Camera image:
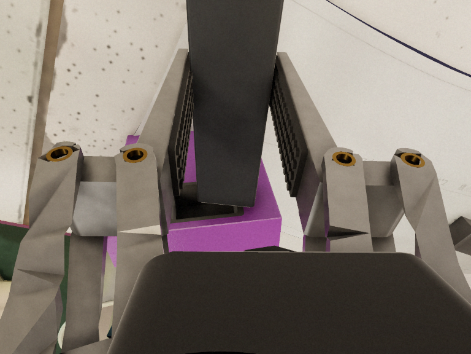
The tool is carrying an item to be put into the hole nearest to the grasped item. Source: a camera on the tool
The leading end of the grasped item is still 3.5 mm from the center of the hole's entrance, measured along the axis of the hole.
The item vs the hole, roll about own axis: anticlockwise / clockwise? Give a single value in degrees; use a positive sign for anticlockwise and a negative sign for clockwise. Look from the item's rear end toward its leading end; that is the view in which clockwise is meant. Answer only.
-12.9
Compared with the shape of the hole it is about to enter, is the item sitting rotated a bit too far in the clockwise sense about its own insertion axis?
Yes
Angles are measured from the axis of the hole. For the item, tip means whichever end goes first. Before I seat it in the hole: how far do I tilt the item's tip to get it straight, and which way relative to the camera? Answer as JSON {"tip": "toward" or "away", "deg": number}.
{"tip": "toward", "deg": 6.6}
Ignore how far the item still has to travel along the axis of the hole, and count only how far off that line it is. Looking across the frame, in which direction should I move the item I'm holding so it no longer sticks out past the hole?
To the left.
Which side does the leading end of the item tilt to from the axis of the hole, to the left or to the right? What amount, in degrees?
3.0° left
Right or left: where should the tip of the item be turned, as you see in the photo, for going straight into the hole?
right
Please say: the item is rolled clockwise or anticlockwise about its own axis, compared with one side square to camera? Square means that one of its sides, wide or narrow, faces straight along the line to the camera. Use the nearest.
clockwise
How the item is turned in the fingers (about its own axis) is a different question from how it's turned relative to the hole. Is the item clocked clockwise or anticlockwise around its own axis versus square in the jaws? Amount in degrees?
6.8° clockwise
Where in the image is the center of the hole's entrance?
(203, 199)
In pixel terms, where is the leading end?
(227, 190)
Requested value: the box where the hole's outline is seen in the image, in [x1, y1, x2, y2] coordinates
[171, 180, 238, 220]
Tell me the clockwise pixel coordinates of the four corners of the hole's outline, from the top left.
(172, 186), (231, 180), (238, 212), (171, 220)
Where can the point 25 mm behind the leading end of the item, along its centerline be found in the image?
(229, 161)
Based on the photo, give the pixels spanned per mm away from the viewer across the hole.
1.1
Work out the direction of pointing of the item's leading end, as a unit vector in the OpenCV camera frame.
[-0.05, 0.70, 0.71]
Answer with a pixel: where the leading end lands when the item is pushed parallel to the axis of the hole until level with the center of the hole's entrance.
(228, 194)
